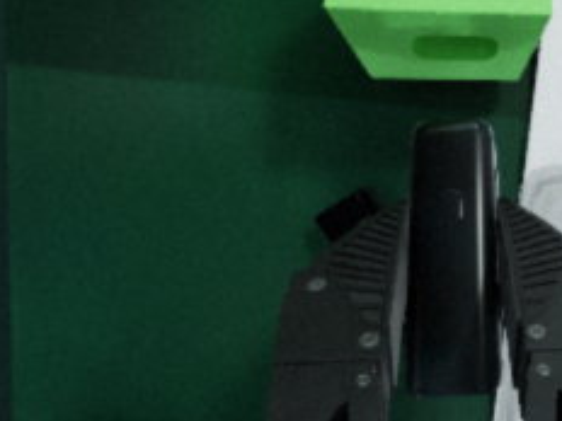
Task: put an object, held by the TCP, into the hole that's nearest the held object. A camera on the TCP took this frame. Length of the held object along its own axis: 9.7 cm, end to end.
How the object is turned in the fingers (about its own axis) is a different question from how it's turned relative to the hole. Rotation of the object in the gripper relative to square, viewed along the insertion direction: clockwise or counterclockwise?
Counterclockwise
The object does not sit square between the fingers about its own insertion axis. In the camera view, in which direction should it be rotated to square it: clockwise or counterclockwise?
Clockwise
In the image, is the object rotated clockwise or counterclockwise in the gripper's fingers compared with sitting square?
counterclockwise
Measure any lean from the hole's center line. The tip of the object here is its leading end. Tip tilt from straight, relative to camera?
15° away from the camera.
